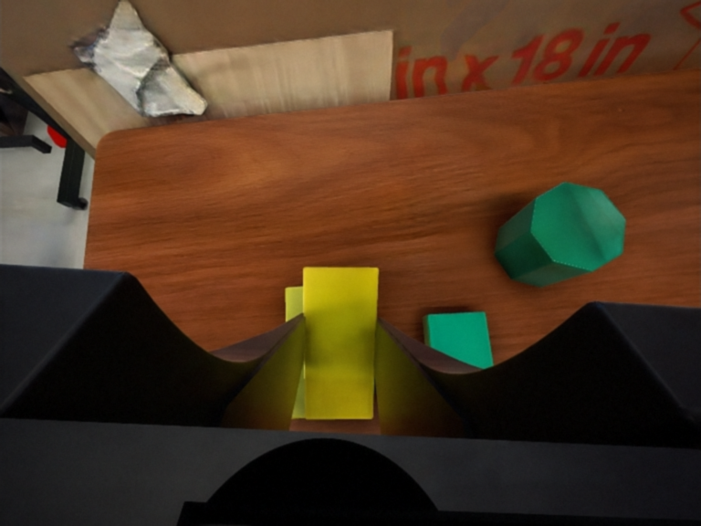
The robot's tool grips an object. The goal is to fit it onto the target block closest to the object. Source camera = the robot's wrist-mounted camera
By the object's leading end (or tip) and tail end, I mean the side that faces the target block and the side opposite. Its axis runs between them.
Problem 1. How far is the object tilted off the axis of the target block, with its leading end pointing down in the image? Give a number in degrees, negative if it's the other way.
0
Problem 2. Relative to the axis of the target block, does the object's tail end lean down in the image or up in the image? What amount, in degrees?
0 degrees
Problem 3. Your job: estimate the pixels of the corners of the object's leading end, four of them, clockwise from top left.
(309,279), (371,280), (374,418), (305,418)
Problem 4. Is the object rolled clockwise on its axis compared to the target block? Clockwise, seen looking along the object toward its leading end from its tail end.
Yes
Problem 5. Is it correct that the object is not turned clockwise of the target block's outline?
No
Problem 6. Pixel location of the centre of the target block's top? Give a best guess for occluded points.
(316,348)
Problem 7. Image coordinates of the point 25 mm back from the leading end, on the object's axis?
(340,346)
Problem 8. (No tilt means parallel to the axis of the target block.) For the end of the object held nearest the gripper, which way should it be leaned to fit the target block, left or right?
left
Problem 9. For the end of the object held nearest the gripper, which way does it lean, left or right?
right
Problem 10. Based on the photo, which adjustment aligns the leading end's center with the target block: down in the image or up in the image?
Down
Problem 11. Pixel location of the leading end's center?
(340,345)
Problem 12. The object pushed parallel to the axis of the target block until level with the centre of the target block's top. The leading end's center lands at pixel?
(341,345)
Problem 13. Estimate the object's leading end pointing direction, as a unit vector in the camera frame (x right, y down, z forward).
[-0.04, 0.25, 0.97]
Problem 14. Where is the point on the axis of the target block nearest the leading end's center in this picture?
(313,348)
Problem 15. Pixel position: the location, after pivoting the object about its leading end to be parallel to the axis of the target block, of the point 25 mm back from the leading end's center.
(335,346)
